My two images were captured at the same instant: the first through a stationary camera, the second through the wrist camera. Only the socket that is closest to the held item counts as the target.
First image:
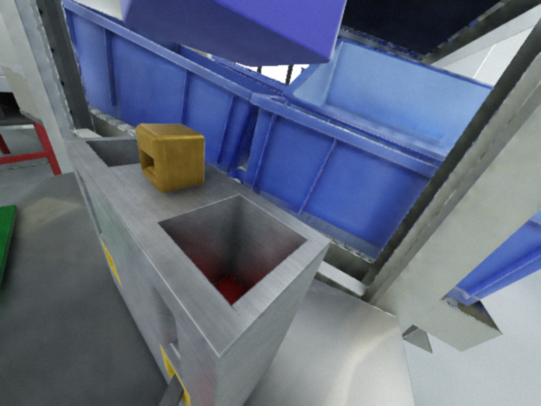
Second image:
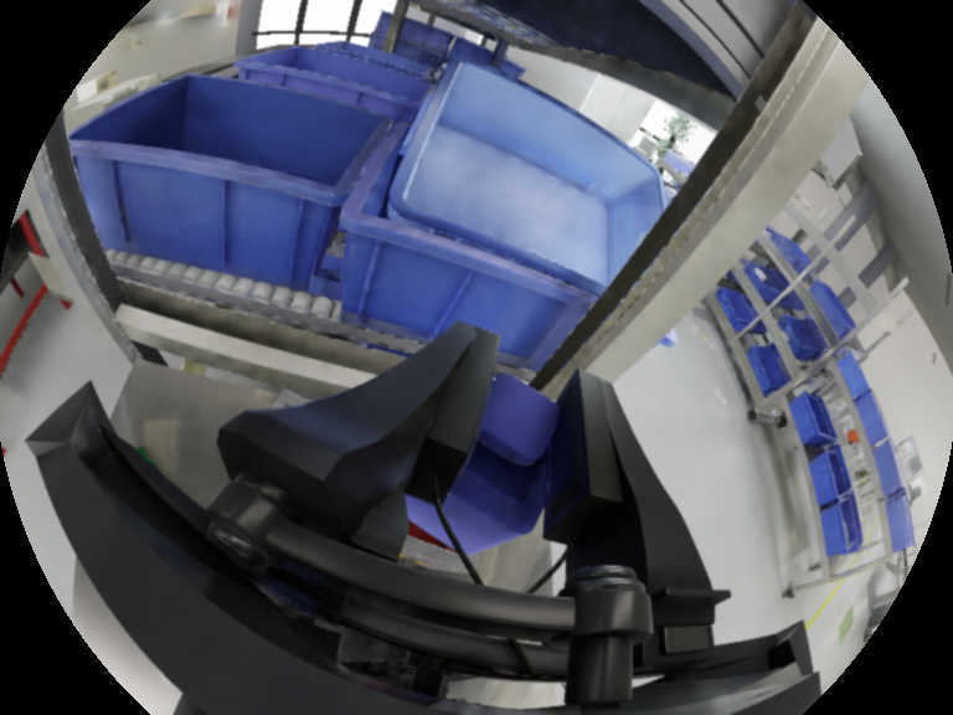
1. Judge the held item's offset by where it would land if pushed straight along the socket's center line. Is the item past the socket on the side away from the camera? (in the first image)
Yes
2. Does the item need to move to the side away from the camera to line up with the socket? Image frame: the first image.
No
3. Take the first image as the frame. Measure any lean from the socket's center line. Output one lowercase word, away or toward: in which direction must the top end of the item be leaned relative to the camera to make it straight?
toward
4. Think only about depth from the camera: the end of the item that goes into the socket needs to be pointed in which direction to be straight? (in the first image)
Away from the camera
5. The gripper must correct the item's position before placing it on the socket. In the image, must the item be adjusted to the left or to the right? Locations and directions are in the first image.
To the right
